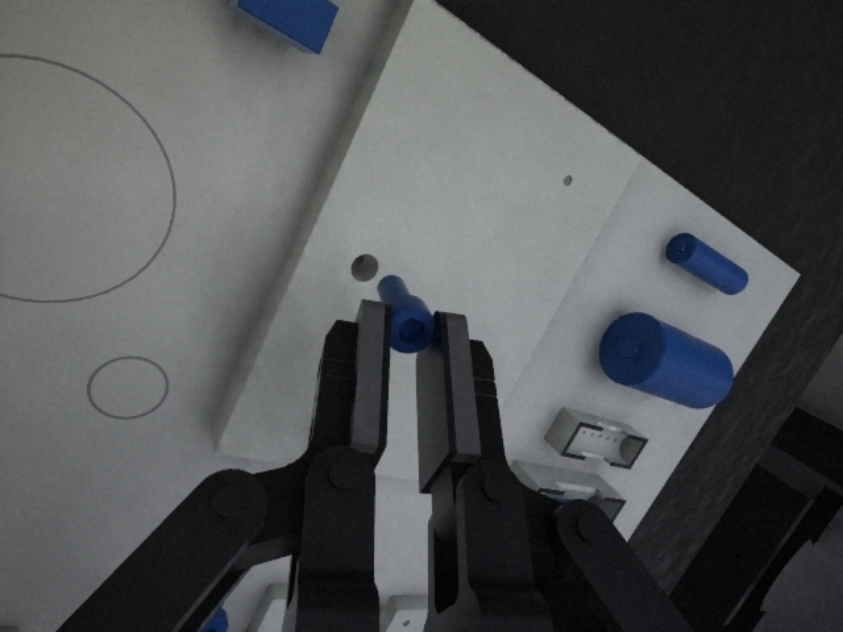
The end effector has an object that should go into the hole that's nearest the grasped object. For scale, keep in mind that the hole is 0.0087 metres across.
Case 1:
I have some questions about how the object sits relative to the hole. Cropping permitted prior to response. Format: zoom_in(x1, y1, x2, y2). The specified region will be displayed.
zoom_in(330, 200, 480, 350)
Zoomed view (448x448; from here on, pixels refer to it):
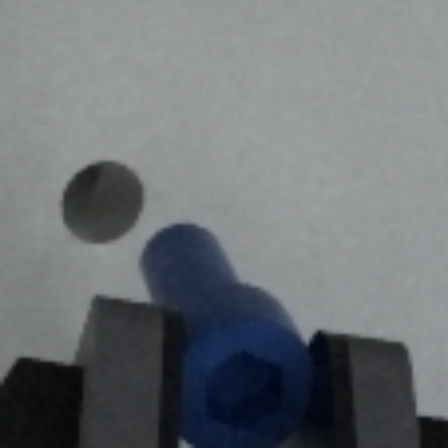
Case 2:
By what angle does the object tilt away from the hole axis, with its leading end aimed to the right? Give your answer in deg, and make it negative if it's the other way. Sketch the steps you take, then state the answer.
Leading end at (180, 260)
20 mm back along its center line: (225, 354)
If it were straight, that would be at (274, 347)
The difference has a component of 48.1 px to the left
At about 11.35 px/mm, that's 48.1 / 11.35 = 4.2 mm
Its rear end leans asin(4.2 / 20) = 12° that way, so its leading end points to the right
So: 12
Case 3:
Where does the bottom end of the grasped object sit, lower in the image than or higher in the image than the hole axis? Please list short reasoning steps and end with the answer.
Leading end at (180, 260), hole at (103, 203)
Gap along the axis ≈ 22.7 mm
Pushed straight in, it lands at (96, 181)
Its miss has a component of 23.2 px toward the top of the picture
Scale that way ≈ 9.0 px/mm
Offset = 23.2 / 9.0 = 2.6 mm
So: Higher
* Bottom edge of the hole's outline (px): (105, 242)
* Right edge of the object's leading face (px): (222, 256)
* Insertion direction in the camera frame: [-0.43, -0.40, 0.81]
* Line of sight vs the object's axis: 25°
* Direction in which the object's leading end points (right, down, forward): [-0.23, -0.43, 0.87]
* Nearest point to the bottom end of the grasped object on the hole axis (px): (188, 284)
